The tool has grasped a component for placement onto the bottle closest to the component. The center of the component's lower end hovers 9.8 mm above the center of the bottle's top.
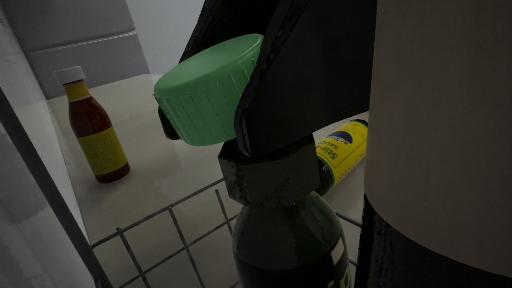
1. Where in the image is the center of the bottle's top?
[265, 140]

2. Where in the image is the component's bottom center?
[233, 111]

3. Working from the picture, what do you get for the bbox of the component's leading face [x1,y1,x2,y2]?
[181, 82, 287, 147]

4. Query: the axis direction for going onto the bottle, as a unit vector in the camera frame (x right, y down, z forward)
[0.20, 0.90, 0.38]

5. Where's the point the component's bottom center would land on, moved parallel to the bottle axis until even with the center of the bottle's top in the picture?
[239, 139]

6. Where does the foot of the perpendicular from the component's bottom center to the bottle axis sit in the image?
[259, 111]

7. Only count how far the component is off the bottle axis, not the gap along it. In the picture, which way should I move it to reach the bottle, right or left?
right

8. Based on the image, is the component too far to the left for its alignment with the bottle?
Yes

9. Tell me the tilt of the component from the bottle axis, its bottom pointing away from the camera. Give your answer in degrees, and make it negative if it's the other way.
7

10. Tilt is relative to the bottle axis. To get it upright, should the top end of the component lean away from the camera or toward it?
away

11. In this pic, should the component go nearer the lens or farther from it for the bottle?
Nearer

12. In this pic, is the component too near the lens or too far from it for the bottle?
Too far

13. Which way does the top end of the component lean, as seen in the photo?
Left

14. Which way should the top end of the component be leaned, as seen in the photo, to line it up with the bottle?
Right
